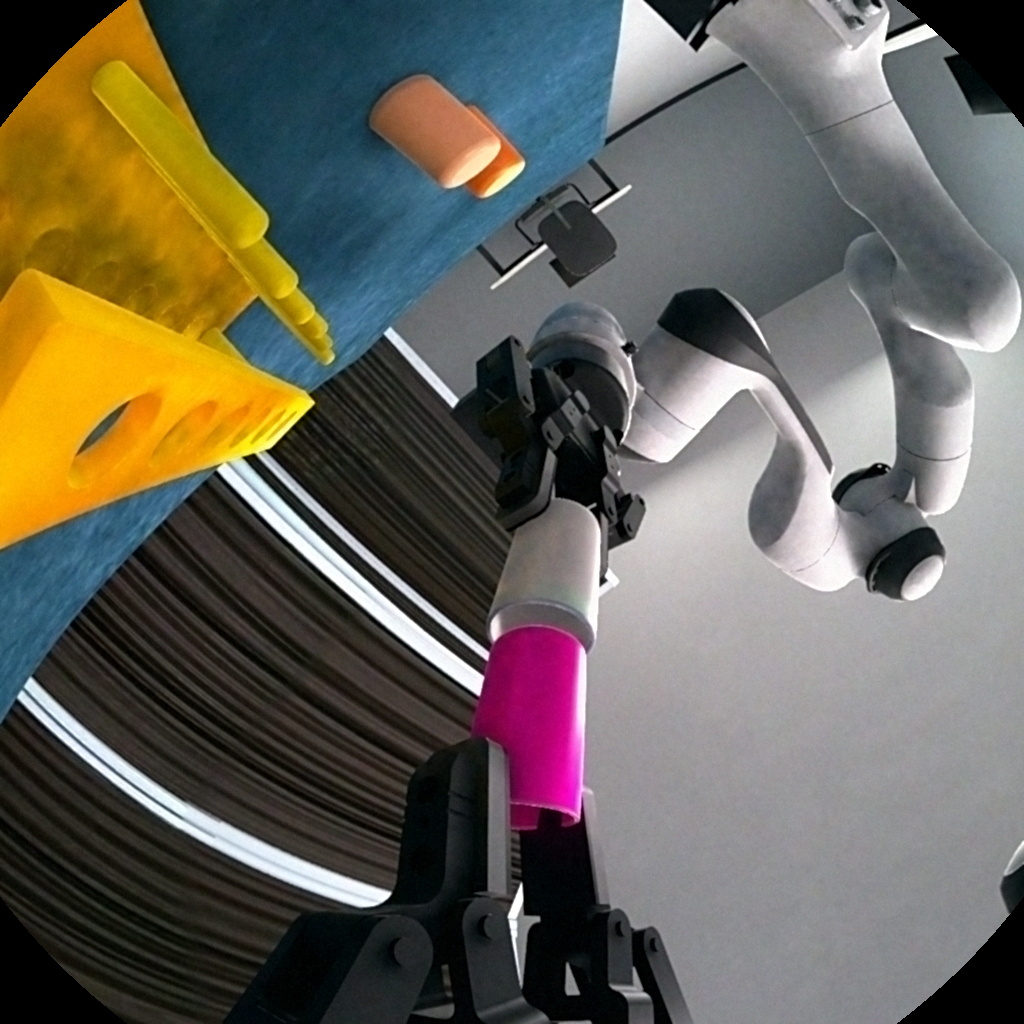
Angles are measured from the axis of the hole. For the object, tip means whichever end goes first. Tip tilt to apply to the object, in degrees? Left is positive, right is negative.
-4°
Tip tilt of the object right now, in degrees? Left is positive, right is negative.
+4°
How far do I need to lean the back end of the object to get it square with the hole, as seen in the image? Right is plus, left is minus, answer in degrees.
-4°
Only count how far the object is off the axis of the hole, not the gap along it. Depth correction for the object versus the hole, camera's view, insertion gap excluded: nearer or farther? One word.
farther
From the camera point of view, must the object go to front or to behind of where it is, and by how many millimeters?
To behind, 1.6 mm
